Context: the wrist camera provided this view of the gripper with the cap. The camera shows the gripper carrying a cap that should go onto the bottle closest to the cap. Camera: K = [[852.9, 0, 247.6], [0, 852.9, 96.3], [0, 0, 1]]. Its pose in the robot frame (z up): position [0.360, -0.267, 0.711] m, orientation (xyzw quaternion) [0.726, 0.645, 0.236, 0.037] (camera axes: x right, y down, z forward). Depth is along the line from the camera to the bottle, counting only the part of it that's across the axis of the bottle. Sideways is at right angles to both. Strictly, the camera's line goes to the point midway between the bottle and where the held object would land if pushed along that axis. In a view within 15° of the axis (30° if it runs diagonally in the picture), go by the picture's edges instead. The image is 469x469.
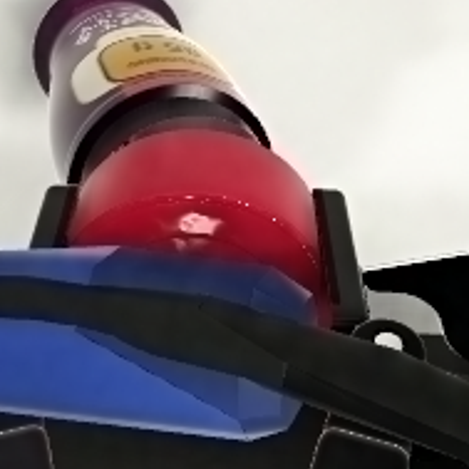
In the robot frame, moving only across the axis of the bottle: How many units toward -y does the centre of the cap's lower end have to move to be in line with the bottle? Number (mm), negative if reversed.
0
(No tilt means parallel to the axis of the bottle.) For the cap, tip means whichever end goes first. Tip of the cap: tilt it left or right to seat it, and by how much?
Left by 19°
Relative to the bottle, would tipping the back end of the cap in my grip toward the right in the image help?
Yes
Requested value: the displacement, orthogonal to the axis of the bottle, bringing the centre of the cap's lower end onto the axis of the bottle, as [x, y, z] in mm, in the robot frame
[-0.1, 0.0, 0.0]
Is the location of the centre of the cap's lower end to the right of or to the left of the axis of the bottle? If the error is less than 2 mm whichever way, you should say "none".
none
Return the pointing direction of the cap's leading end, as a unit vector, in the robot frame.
[-0.13, 0.29, -0.95]
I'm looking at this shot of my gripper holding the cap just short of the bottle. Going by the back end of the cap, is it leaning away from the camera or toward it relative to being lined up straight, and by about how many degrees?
Away from the camera, 2°
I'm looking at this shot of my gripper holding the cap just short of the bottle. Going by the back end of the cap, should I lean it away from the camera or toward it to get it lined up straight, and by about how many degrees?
Toward the camera, 2°
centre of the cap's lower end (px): (197, 230)
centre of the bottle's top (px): (185, 207)
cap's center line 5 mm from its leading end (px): (196, 247)
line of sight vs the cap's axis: 40 deg
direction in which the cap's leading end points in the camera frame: [-0.01, -0.51, 0.86]
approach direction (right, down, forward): [-0.30, -0.36, 0.89]
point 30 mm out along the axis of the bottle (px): (223, 284)
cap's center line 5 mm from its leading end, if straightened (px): (203, 243)
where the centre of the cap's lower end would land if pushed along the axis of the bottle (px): (185, 207)
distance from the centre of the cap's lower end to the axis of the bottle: 0 mm
